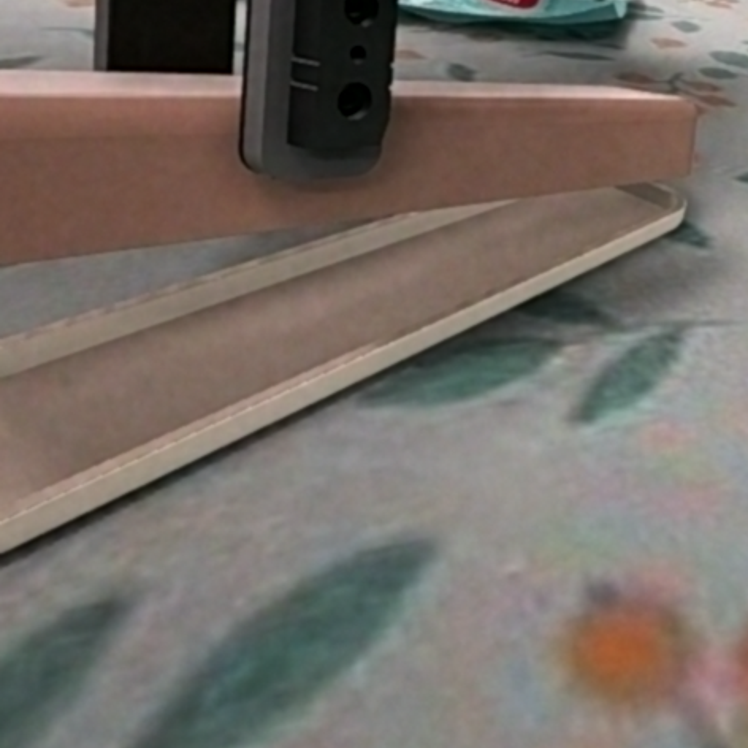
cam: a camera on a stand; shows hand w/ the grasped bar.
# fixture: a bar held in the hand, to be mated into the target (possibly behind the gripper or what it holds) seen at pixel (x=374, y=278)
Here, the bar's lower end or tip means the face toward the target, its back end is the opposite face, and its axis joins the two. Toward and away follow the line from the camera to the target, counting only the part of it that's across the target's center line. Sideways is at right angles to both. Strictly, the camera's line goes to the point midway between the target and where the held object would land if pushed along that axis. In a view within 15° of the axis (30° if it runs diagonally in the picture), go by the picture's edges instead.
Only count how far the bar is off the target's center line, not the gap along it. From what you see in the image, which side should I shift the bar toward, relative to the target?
The left
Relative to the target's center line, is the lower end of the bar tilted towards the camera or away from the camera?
Towards
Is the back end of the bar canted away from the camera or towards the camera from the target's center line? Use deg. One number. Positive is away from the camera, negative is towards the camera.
13
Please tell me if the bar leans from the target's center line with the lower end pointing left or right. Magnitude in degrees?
Left, 3 degrees
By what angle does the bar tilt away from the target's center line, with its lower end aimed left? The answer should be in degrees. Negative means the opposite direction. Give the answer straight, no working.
3
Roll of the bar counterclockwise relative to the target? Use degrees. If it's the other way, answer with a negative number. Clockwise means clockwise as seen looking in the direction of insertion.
-1
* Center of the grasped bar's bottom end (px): [388, 190]
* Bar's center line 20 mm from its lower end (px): [394, 103]
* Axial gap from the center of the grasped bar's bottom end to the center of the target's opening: 22.7 mm
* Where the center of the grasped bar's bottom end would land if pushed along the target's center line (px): [387, 277]
